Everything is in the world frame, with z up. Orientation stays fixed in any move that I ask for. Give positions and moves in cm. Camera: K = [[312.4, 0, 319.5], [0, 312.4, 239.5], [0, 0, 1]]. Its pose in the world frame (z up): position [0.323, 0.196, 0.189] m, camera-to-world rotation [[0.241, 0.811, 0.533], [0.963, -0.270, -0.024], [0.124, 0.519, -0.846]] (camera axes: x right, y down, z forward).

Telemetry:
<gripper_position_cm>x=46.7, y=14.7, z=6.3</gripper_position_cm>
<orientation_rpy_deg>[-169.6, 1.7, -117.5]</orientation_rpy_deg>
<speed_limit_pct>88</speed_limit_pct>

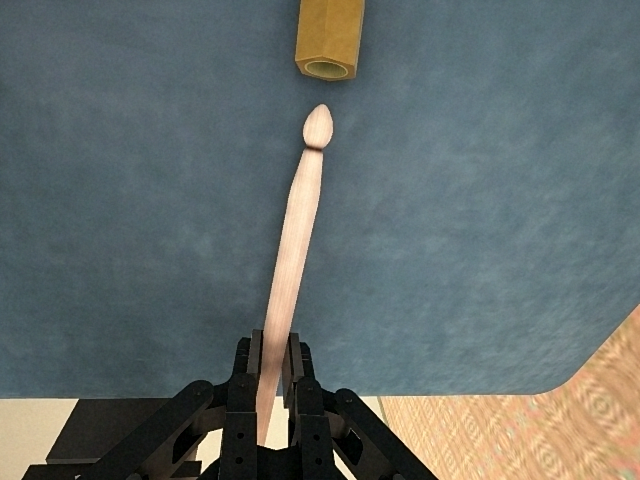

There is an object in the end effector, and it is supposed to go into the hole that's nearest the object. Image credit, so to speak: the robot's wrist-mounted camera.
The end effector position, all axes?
x=46.7, y=14.7, z=6.3
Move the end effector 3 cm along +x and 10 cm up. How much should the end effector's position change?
x=3.0, y=0.0, z=10.0
